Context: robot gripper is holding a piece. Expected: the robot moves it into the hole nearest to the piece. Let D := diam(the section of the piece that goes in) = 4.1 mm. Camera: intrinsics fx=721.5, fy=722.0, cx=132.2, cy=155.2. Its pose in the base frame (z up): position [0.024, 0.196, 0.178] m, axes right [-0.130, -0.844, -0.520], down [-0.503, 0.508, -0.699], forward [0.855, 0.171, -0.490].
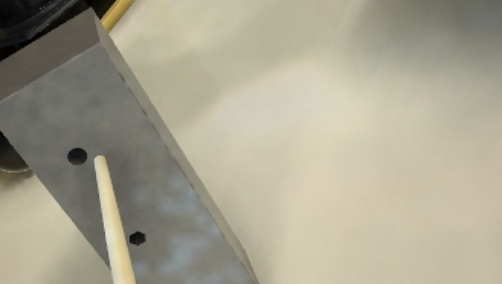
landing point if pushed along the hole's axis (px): (99, 156)

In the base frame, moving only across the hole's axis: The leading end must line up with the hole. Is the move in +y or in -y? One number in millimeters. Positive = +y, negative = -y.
5

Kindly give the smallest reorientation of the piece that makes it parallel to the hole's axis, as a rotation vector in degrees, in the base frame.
[0, 8, 3]
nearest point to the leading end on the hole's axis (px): (77, 158)

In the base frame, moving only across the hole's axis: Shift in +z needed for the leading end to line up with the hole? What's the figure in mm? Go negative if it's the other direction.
4

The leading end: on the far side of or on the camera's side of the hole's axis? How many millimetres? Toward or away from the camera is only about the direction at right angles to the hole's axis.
1 mm to the far side

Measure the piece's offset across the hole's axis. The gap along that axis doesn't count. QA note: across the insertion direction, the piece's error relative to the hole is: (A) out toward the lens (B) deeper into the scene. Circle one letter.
B

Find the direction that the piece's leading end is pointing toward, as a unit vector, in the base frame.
[0.99, -0.04, 0.13]

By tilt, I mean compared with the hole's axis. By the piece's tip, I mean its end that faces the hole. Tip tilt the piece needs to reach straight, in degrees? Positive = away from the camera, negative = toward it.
+8°

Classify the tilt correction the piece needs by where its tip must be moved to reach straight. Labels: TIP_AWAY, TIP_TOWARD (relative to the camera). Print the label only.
TIP_AWAY
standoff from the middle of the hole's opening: 1 mm
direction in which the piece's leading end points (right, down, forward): [-0.16, -0.61, 0.77]

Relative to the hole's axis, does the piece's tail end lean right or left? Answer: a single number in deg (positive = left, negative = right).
-1
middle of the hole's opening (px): (77, 156)

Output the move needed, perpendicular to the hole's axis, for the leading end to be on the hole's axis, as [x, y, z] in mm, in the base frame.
[0.0, 5.0, 3.8]
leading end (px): (99, 159)
